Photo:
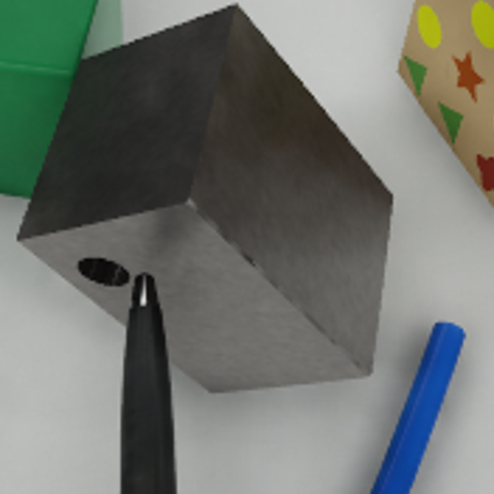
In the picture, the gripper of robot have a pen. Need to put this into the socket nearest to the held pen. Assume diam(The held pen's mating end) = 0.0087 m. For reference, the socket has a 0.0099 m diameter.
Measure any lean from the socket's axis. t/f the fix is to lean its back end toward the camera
false
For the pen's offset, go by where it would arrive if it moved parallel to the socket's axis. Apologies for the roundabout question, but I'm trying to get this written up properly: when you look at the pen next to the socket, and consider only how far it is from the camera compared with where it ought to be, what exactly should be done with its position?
Move it farther from the camera
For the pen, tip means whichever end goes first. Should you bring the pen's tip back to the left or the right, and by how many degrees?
The right, 14°
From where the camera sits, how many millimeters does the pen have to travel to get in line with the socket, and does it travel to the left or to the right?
7.1 mm, to the left
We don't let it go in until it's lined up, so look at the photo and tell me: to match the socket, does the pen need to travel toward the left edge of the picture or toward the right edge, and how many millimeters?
Toward the left edge, 7.1 mm
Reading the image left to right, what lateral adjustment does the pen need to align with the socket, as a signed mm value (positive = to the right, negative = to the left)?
-7.1 mm
